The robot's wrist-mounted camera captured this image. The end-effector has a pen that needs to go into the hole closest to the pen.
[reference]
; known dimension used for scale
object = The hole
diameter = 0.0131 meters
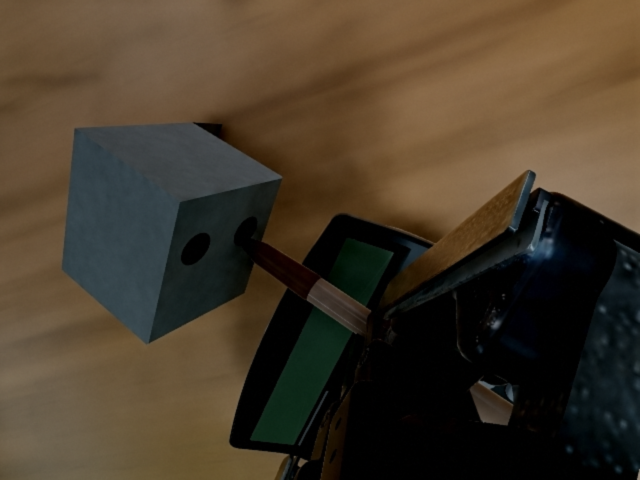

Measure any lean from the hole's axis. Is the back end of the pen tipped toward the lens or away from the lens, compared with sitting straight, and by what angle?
Away from the lens, 4°
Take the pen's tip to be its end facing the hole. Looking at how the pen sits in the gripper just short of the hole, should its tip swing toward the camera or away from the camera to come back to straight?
Its tip should swing 4° away from the camera.
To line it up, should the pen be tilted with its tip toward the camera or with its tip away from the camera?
Tilt it 4° with its tip away from the camera.
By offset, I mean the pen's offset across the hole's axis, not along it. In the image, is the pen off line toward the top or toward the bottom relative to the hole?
Toward the bottom
